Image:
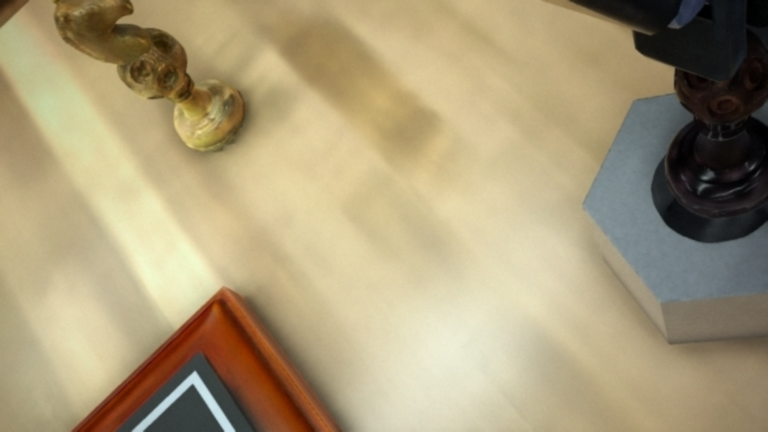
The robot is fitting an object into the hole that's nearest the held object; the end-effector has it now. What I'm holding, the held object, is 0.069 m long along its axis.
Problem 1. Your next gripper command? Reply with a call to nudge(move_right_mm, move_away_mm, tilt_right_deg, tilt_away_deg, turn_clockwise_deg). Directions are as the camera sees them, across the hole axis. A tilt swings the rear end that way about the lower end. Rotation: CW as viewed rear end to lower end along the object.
nudge(-2.2, -2.9, 2, -7, 0)
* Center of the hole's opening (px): (713, 186)
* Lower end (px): (723, 173)
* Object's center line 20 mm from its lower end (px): (721, 132)
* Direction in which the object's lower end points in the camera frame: [0.35, 0.46, 0.81]
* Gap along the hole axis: 2 mm
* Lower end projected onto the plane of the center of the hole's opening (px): (723, 176)
